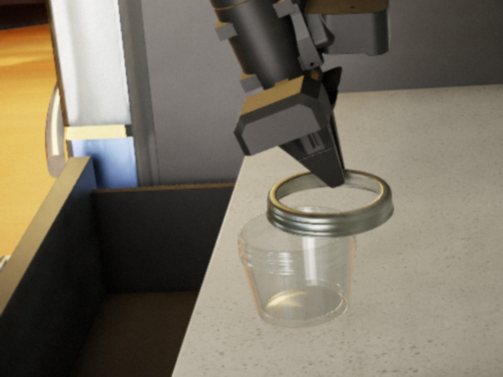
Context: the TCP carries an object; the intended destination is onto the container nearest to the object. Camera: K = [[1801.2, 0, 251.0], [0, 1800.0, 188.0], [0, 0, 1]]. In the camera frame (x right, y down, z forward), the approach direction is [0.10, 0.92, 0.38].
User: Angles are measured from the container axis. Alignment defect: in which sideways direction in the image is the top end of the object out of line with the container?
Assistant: Right
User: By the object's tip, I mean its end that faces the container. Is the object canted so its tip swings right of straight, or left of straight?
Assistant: Left
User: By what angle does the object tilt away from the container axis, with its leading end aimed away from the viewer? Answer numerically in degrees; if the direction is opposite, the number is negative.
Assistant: 1
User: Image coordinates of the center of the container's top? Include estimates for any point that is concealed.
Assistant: [295, 227]
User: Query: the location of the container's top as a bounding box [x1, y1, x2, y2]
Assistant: [237, 204, 353, 252]
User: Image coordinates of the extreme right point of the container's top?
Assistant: [353, 222]
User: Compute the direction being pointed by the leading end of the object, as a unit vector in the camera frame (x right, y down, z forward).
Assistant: [0.07, 0.92, 0.39]
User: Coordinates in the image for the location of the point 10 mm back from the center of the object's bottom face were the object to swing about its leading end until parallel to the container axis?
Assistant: [328, 198]
